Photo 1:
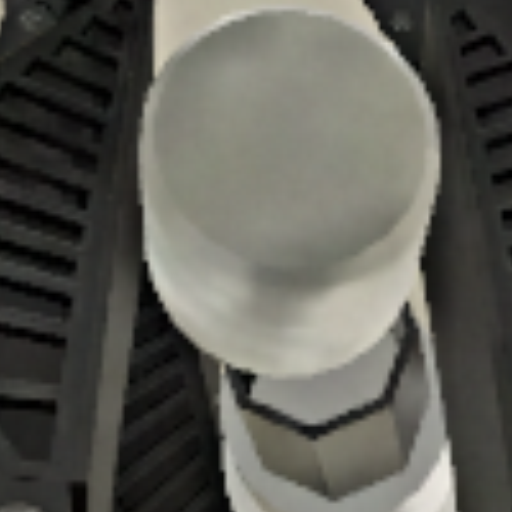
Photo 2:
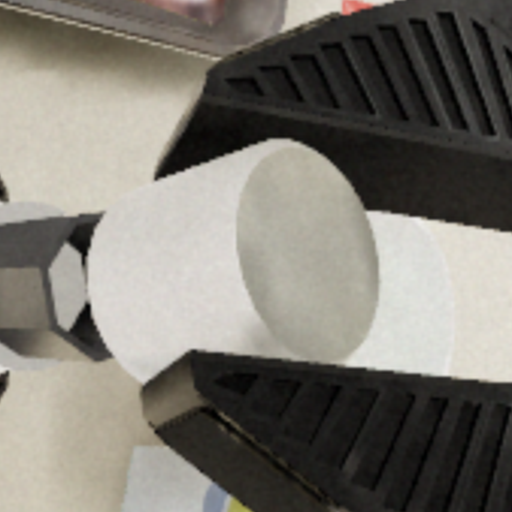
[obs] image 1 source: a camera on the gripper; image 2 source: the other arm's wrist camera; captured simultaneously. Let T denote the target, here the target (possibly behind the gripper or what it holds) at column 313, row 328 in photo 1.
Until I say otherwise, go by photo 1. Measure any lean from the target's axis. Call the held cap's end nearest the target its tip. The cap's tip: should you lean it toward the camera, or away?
toward

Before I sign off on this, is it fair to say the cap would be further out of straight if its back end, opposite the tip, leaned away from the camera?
No

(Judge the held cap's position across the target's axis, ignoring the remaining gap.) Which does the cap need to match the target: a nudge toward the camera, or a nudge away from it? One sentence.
It needs a nudge toward the camera.

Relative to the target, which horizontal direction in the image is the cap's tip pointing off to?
Left
